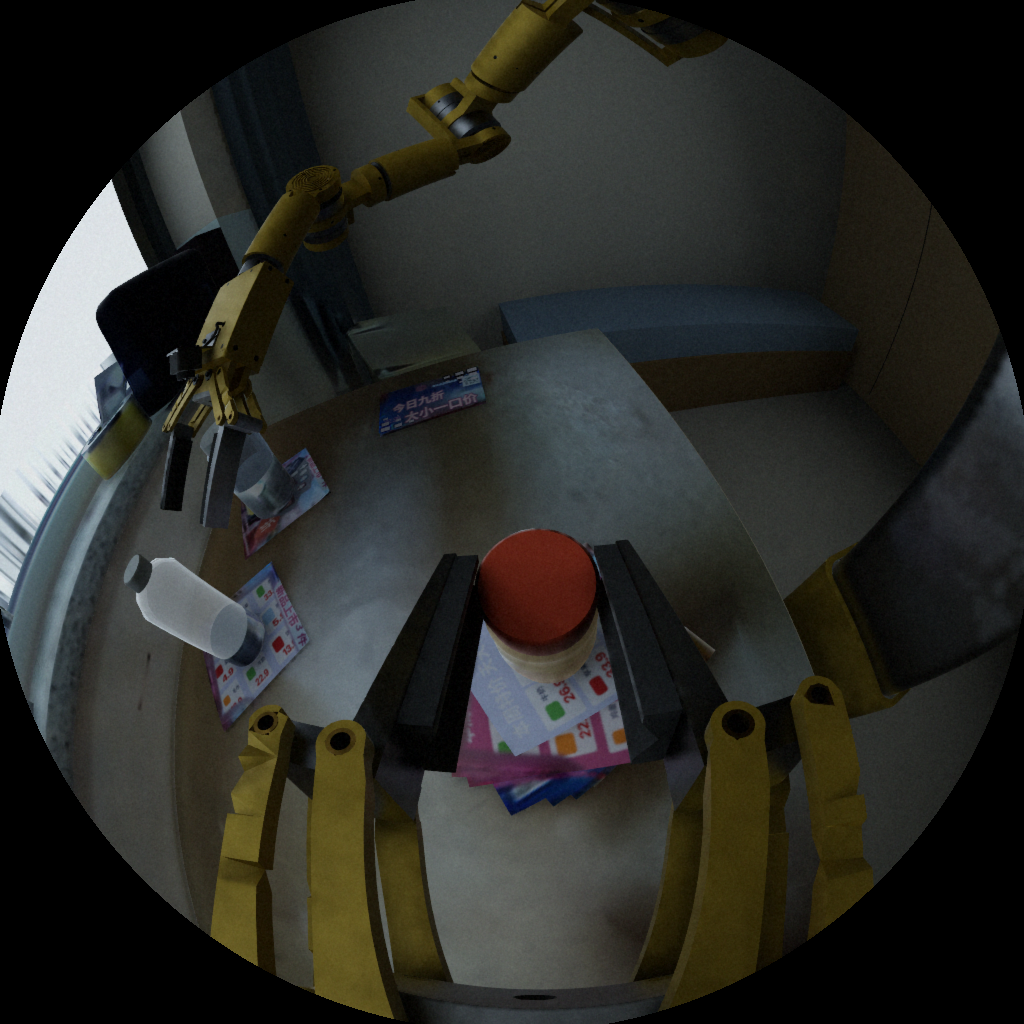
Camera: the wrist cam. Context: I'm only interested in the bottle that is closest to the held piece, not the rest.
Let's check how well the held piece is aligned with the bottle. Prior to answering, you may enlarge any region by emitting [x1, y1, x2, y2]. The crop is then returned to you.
[400, 470, 680, 750]
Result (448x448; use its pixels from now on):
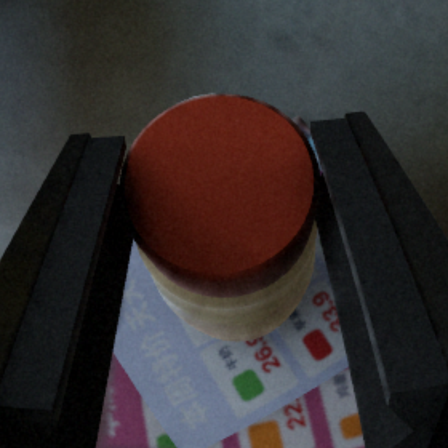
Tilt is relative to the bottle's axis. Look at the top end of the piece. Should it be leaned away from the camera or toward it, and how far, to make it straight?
Away from the camera, 4.4 degrees
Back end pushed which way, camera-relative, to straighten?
Away from the camera.
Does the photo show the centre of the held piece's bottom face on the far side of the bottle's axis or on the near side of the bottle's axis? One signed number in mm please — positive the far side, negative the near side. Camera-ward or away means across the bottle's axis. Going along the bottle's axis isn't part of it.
-18.0
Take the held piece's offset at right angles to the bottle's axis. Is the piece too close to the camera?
Yes.
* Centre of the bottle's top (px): (212, 153)
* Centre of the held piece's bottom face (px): (224, 210)
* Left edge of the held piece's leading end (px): (138, 226)
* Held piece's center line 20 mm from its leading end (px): (218, 180)
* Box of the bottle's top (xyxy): [141, 93, 283, 220]
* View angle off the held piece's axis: 17.7°
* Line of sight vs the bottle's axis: 27.9°
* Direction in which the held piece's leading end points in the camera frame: [0.13, 0.52, 0.84]
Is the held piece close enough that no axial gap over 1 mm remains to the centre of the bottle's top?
No
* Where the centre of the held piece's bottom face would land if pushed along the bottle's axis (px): (226, 219)
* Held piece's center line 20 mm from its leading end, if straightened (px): (217, 172)
